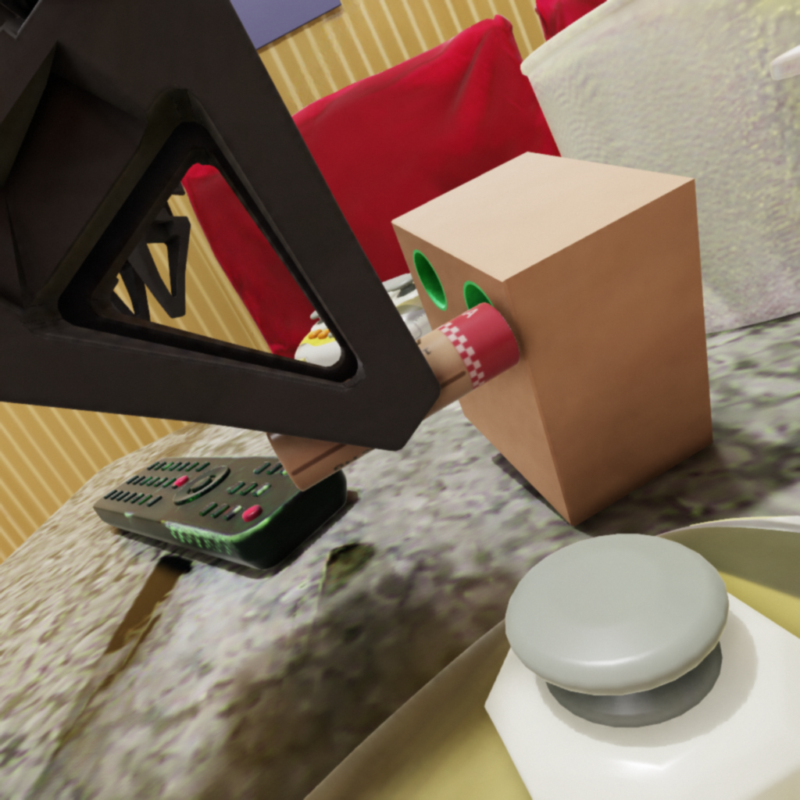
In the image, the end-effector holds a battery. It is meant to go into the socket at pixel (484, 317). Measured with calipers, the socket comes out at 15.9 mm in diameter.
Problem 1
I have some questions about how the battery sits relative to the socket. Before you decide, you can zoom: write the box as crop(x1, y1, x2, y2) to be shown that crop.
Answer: crop(400, 210, 630, 440)
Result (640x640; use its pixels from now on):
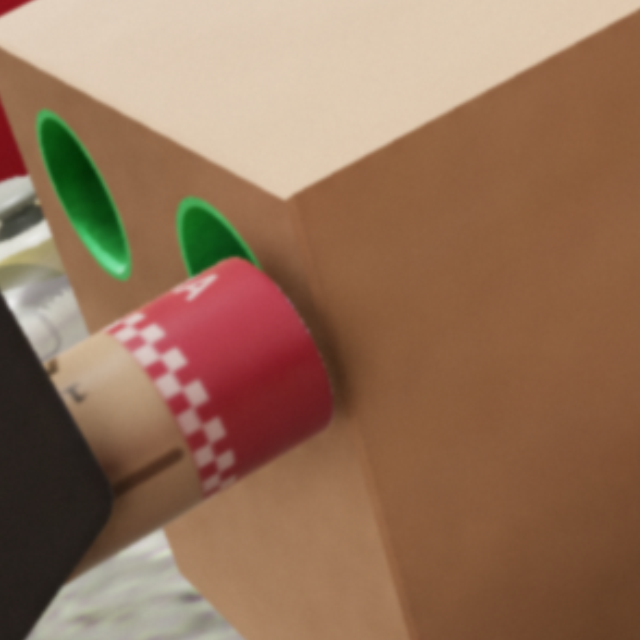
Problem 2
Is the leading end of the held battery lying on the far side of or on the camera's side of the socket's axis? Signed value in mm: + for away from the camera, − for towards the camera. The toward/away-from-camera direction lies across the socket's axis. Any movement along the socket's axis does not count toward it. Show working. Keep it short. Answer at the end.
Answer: Leading end at (292, 335), socket at (235, 298)
Gap along the axis ≈ 1.4 mm
Pushed straight in, it lands at (308, 326)
Its miss has a component of 51.8 px towards the camera
Scale that way ≈ 4.36 px/mm
Offset = 51.8 / 4.36 = 11.9 mm
Answer: -11.9
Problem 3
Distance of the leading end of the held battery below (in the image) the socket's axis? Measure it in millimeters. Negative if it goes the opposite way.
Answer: 4.4
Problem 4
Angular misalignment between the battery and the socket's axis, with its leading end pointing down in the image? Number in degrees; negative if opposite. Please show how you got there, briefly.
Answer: Leading end at (292, 335)
10 mm back along its center line: (174, 403)
If it were straight, that would be at (172, 400)
The difference has a component of 3.7 px down in the image
At about 14.1 px/mm, that's 3.7 / 14.1 = 0.3 mm
Its back end leans asin(0.3 / 10) = 2° that way, so its leading end points up in the image
Answer: -2
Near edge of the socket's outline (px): (264, 281)
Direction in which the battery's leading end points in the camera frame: [0.86, -0.50, 0.12]
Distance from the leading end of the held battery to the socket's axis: 12.7 mm
